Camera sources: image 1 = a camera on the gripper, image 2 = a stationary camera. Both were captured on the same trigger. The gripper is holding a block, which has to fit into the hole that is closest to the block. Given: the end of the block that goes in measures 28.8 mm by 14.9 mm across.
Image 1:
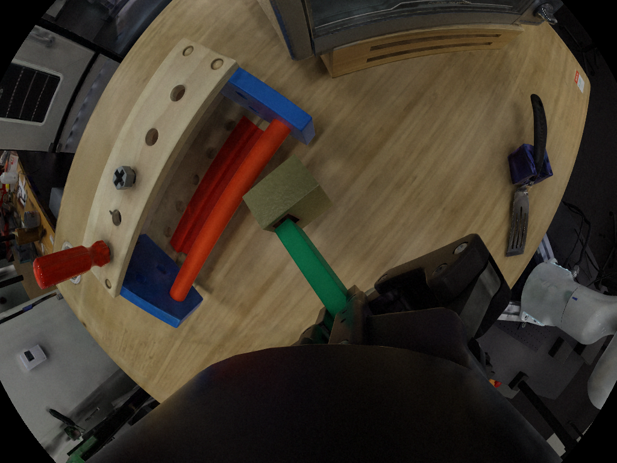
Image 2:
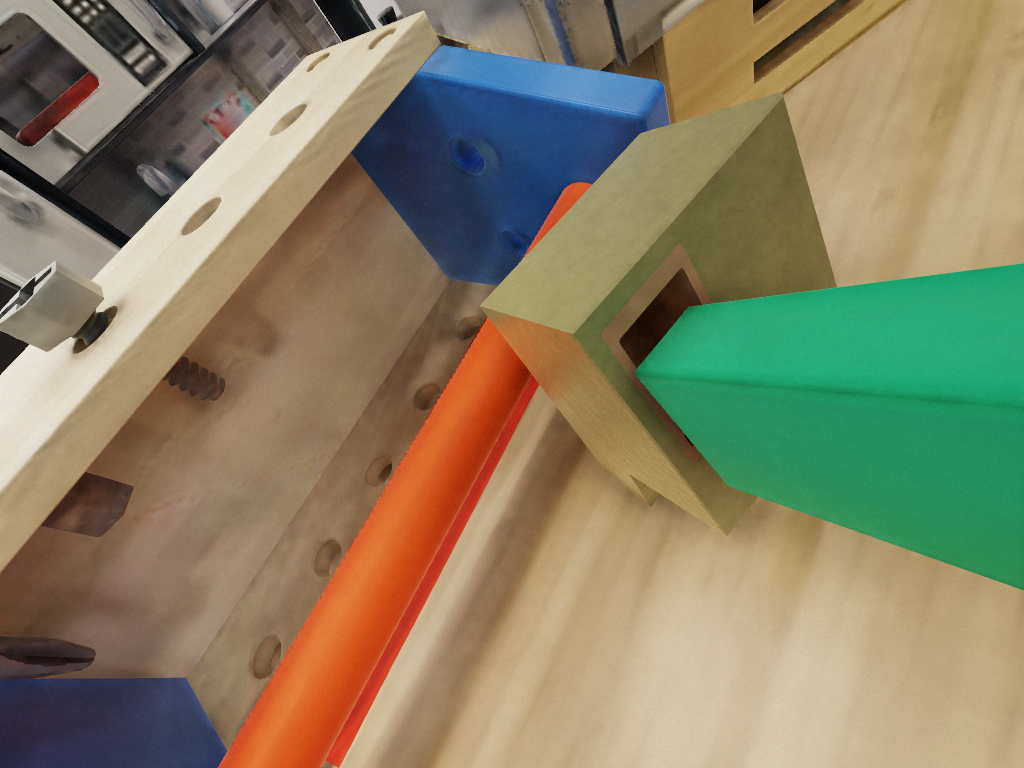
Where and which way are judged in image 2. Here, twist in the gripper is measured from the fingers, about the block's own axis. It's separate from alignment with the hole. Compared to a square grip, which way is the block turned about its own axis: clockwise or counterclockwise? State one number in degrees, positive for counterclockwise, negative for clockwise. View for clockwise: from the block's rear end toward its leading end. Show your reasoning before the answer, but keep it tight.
Across its leading end, its midline runs from (682, 433) to (733, 367)
Square in the fingers, that would run from (683, 434) to (733, 367)
So it's rolled about 1° clockwise
Final answer: -1

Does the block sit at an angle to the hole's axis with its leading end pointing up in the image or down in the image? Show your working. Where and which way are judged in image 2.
Leading end at (708, 399)
30 mm back along its center line: (933, 431)
If it were straight, that would be at (940, 483)
The difference has a component of 47.6 px up in the image
At about 9.63 px/mm, that's 47.6 / 9.63 = 4.9 mm
Its rear end leans asin(4.9 / 30) = 9° that way, so its leading end points down in the image
Final answer: down

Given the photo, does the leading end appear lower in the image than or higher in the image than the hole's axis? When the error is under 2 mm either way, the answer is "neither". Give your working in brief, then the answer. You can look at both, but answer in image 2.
Leading end at (708, 399), hole at (687, 365)
Gap along the axis ≈ 4.2 mm
Pushed straight in, it lands at (688, 392)
Its miss has a component of 25.9 px down in the image
Scale that way ≈ 5.87 px/mm
Offset = 25.9 / 5.87 = 4.4 mm
Final answer: lower

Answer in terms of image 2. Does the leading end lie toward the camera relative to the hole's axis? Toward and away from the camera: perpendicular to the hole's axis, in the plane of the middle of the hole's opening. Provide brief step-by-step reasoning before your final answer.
Image 2: leading end at (708, 399), hole at (687, 365)
Image 1: leading end at (288, 229), hole at (286, 222)
Let g be the gap along the axis, d the offset away from image 2's camera, and s the offset downward in image 2
s ≈ 4.4 mm
In image 2 it looks 4.9 mm out along the axis: 0.78 g + 0.62 d - 0.02 s = 4.9
In image 1 it looks -1.7 mm across the axis (right is positive): 0.64 d - 0.77 s = -1.7
Solving: g = 4.3 mm, d = 2.6 mm
Final answer: no

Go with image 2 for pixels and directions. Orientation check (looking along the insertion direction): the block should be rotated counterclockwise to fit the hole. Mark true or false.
True

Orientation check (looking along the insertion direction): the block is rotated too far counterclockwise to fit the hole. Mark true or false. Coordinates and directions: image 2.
False

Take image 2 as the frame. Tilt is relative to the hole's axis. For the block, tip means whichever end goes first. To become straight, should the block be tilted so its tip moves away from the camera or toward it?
It should be tilted so its tip moves toward the camera.

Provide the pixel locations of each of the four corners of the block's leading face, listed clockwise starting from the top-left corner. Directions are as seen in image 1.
(273, 230), (288, 217), (302, 229), (289, 240)

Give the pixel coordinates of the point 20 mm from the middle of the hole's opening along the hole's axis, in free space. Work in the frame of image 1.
(300, 243)

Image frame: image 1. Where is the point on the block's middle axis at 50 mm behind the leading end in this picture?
(323, 278)

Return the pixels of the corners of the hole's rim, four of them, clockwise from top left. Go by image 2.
(682, 266), (743, 384), (692, 447), (617, 340)

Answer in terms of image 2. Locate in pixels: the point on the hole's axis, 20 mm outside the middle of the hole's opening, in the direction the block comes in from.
(809, 401)

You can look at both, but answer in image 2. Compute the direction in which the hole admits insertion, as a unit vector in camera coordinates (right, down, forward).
[-0.46, -0.27, 0.84]

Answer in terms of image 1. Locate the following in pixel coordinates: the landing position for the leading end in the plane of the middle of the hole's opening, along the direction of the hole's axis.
(286, 225)

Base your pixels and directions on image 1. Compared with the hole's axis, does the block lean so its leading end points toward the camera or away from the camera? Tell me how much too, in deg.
away, 14 deg

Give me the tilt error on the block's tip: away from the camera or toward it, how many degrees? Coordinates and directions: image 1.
Away from the camera, 14°
